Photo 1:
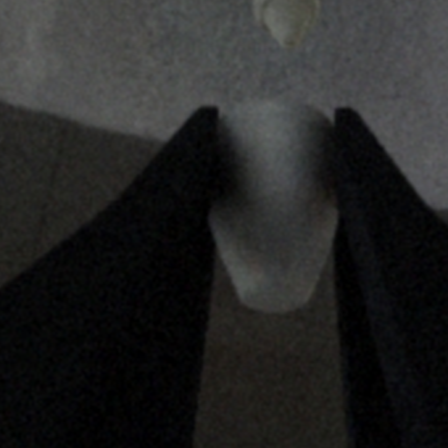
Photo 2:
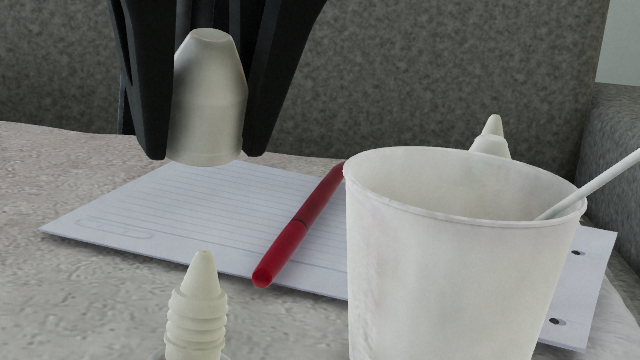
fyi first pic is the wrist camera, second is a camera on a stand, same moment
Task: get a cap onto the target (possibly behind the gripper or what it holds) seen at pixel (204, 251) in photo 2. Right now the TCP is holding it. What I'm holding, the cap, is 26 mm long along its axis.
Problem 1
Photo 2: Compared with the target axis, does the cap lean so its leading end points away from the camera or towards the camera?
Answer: Away

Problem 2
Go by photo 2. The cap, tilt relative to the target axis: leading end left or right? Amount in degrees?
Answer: 3 degrees left

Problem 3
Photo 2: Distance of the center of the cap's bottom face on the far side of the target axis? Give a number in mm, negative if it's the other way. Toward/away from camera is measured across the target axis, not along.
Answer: -0.6

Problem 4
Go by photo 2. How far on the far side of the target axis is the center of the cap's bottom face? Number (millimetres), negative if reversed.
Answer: -0.6

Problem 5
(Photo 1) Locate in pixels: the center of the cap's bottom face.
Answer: x=273, y=134

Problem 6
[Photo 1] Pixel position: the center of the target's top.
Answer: x=290, y=43

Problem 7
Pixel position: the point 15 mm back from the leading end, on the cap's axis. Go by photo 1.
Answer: x=274, y=224

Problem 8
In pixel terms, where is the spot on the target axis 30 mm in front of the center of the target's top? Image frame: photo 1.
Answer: x=298, y=159

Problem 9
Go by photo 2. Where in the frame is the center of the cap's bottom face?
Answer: x=196, y=145

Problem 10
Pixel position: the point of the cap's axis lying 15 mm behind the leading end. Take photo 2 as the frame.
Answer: x=205, y=82

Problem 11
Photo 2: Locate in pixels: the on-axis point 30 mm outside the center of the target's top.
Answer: x=215, y=122

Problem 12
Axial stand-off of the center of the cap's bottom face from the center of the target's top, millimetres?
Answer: 24.8 mm

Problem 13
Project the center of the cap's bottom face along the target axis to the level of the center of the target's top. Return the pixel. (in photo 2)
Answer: x=188, y=251

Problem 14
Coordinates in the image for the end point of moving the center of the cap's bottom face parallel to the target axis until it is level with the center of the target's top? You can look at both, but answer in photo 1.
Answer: x=270, y=41

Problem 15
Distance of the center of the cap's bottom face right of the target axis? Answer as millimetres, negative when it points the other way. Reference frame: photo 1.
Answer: -3.7

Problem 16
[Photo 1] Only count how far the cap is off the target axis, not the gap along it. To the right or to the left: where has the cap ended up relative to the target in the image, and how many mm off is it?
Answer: To the left, 3.7 mm
